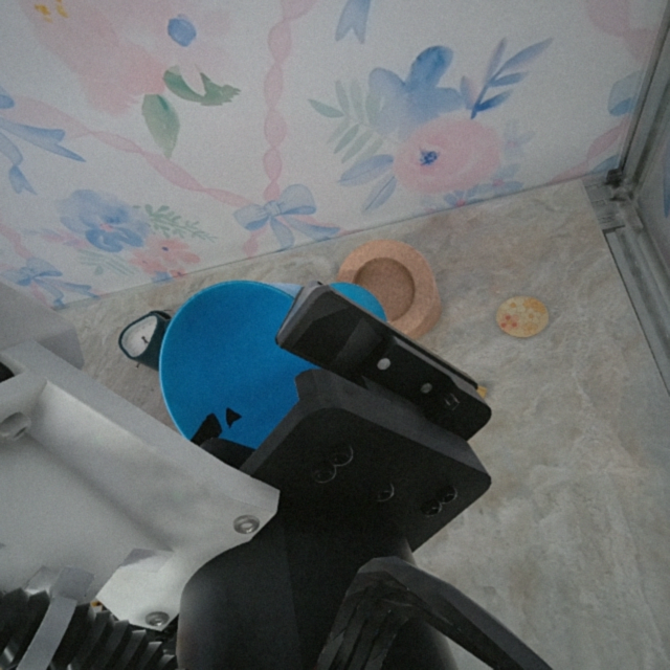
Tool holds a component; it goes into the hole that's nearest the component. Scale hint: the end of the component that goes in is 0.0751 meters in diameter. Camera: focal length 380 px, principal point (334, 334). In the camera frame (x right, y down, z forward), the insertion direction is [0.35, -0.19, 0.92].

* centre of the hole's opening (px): (382, 290)
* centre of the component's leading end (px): (342, 328)
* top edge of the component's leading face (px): (343, 282)
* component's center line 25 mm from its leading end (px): (334, 332)
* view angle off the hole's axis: 14°
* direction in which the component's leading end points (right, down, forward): [0.27, -0.14, 0.95]
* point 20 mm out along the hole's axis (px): (378, 292)

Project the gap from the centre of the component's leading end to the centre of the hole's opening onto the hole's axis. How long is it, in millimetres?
Hard to tell from nearly end-on: roughly 124 to 172 mm. A side view would settle it.
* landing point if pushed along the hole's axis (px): (386, 305)
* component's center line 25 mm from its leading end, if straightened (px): (331, 334)

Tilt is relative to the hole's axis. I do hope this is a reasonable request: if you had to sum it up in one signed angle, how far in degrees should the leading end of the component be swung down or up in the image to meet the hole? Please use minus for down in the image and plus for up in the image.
+3°

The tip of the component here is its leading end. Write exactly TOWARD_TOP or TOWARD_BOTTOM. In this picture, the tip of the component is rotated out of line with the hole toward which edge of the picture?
TOWARD_BOTTOM

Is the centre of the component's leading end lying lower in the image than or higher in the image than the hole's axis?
lower

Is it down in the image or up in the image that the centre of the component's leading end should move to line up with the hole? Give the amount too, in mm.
17.4 mm up

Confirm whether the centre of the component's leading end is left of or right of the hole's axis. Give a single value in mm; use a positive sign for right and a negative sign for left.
+5.2

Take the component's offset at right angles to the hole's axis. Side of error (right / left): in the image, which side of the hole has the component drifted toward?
Right

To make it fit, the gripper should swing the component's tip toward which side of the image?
Right
